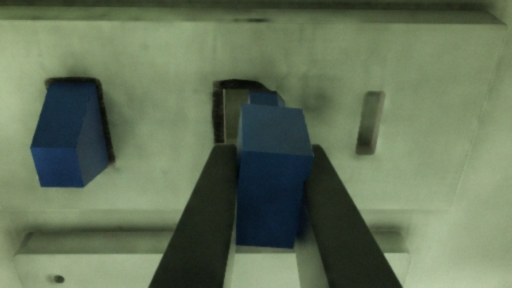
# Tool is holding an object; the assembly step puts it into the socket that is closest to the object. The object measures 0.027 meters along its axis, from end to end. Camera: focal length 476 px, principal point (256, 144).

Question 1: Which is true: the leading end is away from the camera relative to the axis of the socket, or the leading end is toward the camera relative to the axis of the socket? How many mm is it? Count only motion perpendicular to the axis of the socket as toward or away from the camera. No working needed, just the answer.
2.5 mm toward
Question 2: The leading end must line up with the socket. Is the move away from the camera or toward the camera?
Away
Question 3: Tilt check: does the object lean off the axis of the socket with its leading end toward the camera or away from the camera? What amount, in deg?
0°
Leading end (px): (262, 123)
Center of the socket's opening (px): (245, 125)
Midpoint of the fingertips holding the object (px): (258, 157)
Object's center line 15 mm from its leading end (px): (266, 163)
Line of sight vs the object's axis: 31°
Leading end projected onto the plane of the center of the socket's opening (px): (262, 115)
